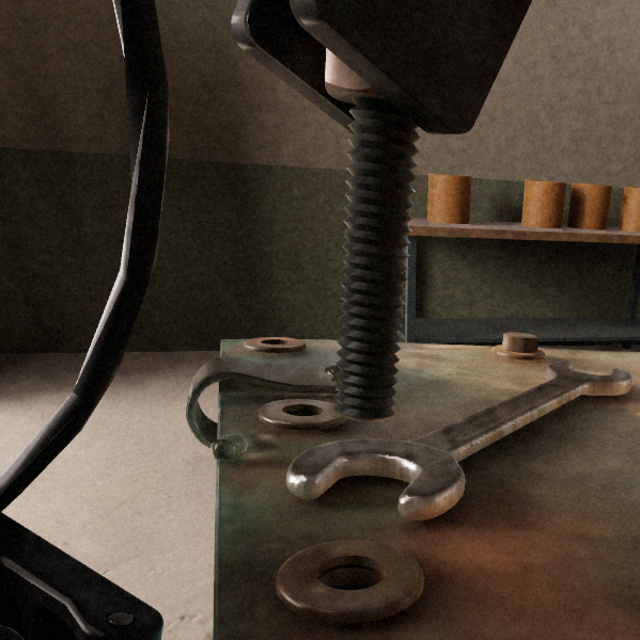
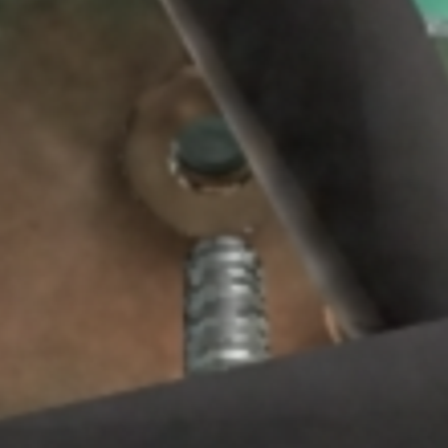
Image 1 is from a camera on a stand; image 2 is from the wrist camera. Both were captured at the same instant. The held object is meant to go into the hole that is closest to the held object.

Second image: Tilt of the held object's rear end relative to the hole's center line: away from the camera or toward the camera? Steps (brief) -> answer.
If it were straight, the held object would be seen about 29° from end-on
It's seen about 31° from end-on
Its rear end leans 31 - 29 = 2° away from the camera, so its leading end points toward the camera
So: Away
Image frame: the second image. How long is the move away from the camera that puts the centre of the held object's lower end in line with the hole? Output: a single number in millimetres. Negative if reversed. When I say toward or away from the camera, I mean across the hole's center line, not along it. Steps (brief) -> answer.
The second image: leading end at (222, 268), hole at (214, 156)
The first image: leading end at (364, 414), hole at (351, 572)
Let g be the gap along the axis, d the offset away from the second image's camera, and s the offset to the right in the second image
s ≈ 0.3 mm
In the second image it looks 12.7 mm out along the axis: 0.42 g + 0.91 d = 12.7
In the first image it looks 23.6 mm out along the axis: 0.86 g + 0.21 d + 0.46 s = 23.6
Solving: g = 26.9 mm, d = 1.5 mm
So: -1.5
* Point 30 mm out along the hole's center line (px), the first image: (355, 394)
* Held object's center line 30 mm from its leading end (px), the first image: (380, 193)
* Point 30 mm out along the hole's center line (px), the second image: (219, 269)
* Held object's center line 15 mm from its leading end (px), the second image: (226, 342)
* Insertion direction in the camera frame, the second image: [-0.02, -0.48, 0.88]
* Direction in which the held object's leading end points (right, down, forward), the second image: [-0.02, -0.52, 0.86]
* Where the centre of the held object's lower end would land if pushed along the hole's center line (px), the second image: (216, 167)
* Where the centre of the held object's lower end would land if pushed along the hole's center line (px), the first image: (359, 570)
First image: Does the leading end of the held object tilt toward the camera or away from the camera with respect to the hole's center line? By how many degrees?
Toward, 1°
